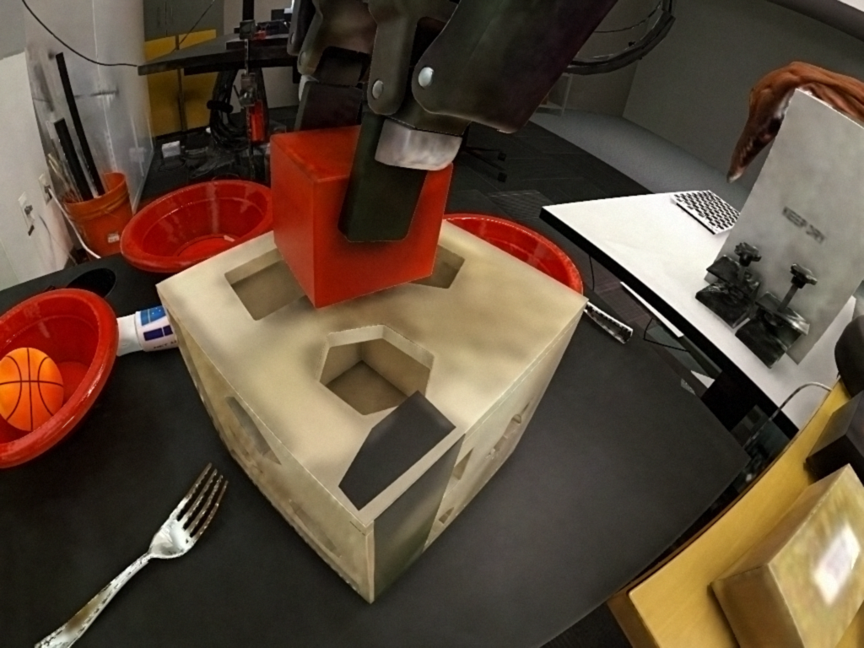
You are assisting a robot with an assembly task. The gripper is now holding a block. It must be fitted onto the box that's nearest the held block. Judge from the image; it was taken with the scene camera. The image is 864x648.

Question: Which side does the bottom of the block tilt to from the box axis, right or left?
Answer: Left

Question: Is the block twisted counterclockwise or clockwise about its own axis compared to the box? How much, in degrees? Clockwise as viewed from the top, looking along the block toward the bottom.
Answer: Clockwise, 15°

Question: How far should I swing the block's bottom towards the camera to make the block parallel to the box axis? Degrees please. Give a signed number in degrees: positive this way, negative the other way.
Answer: 0

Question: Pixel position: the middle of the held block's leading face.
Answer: (349, 258)

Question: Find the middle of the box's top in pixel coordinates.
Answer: (374, 288)

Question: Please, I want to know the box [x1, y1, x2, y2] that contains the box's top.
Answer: [154, 187, 590, 530]

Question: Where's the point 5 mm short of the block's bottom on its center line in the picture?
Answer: (350, 247)

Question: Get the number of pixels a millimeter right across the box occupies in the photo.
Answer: 2.4

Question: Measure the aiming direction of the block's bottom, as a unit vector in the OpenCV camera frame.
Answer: [-0.16, 0.73, 0.67]

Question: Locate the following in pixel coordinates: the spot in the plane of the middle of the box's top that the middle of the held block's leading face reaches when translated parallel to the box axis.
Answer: (349, 287)
